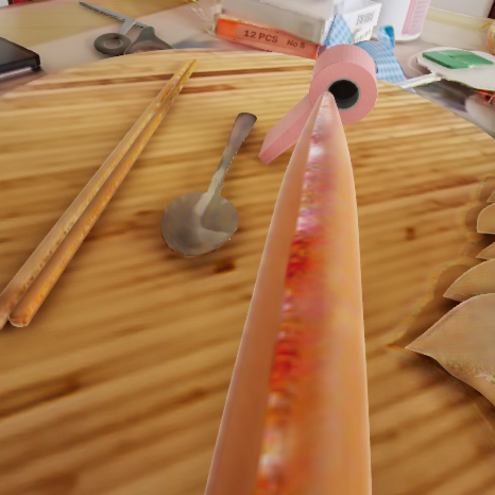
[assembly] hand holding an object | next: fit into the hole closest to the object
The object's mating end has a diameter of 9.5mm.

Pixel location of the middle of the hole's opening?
(342, 94)
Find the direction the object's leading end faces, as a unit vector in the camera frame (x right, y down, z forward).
[0.14, -0.54, 0.83]
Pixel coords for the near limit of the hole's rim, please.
(344, 79)
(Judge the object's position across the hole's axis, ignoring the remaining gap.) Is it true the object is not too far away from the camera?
Yes
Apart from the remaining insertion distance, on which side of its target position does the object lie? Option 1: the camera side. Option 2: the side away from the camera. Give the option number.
1
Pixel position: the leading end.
(326, 96)
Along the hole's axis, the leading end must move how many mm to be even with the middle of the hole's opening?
10 mm
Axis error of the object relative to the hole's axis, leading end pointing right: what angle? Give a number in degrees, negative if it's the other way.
-0.2
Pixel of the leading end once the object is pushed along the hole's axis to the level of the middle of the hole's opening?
(327, 88)
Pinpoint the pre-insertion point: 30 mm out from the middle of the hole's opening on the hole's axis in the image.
(341, 121)
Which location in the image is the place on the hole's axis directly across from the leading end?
(342, 103)
